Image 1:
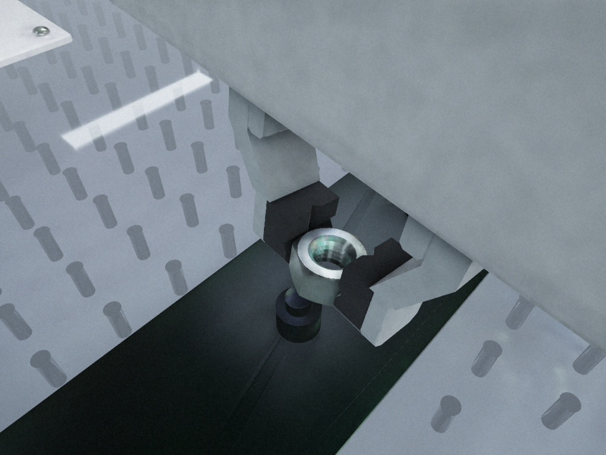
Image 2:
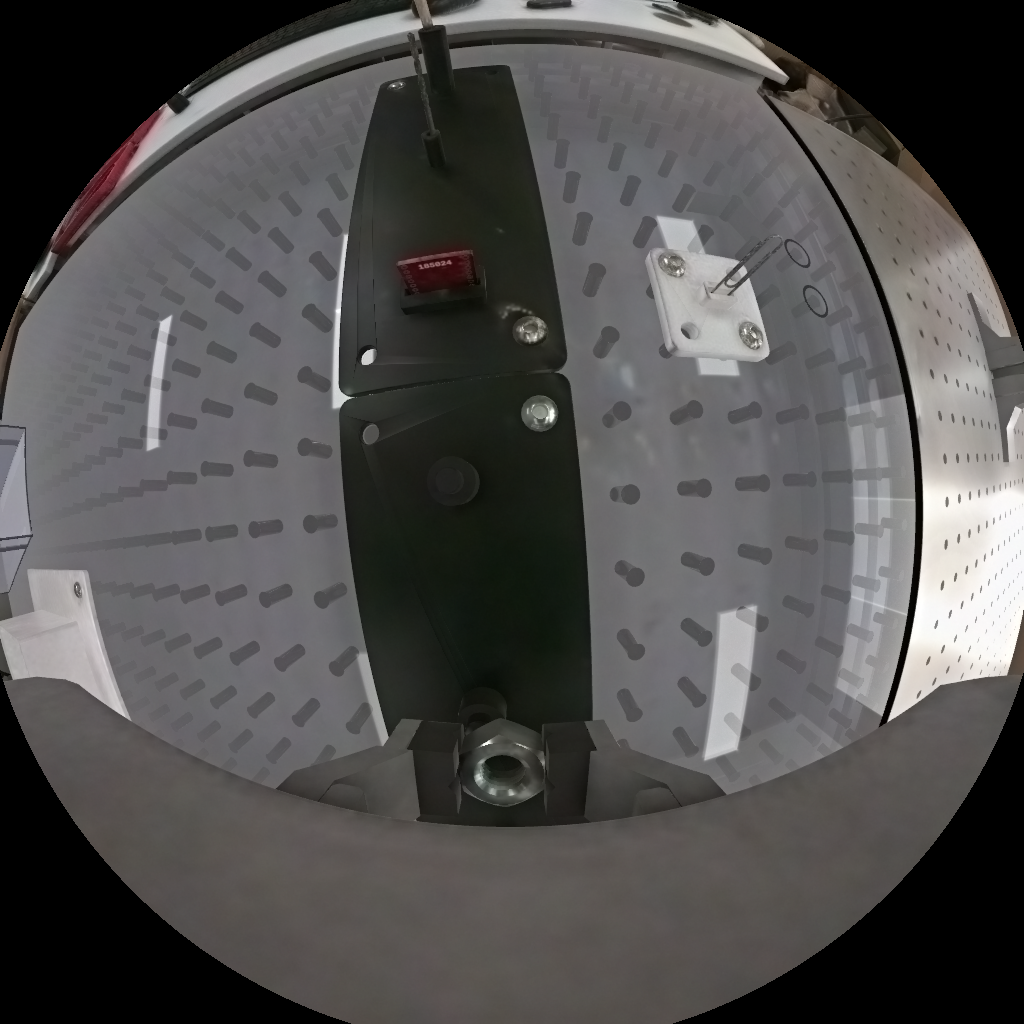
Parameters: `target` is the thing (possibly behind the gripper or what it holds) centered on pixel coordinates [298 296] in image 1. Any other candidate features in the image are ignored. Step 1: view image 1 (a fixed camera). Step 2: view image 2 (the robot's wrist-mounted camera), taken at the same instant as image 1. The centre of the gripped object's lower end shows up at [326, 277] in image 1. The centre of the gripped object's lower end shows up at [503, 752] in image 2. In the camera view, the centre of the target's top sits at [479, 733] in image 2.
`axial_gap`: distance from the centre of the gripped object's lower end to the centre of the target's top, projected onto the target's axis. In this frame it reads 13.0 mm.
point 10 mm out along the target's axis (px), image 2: [476, 755]
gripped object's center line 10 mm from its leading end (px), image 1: [332, 252]

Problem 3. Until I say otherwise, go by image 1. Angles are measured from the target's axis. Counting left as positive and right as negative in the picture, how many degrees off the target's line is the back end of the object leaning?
-6°

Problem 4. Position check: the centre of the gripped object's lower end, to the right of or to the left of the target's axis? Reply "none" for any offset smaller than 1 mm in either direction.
right

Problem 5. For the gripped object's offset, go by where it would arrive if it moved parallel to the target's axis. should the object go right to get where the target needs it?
no
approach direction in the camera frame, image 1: [-0.01, 0.68, 0.74]

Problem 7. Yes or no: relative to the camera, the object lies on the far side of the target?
No

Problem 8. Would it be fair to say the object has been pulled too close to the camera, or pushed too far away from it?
pulled

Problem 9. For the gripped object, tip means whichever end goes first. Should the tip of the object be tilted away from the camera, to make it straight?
Yes

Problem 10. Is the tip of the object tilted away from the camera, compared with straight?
No
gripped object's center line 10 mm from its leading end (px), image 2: [502, 775]
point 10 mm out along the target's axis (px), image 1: [298, 275]
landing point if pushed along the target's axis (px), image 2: [504, 724]
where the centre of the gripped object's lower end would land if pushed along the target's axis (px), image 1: [324, 304]
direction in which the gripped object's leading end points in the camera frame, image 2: [0.00, 0.09, 1.00]
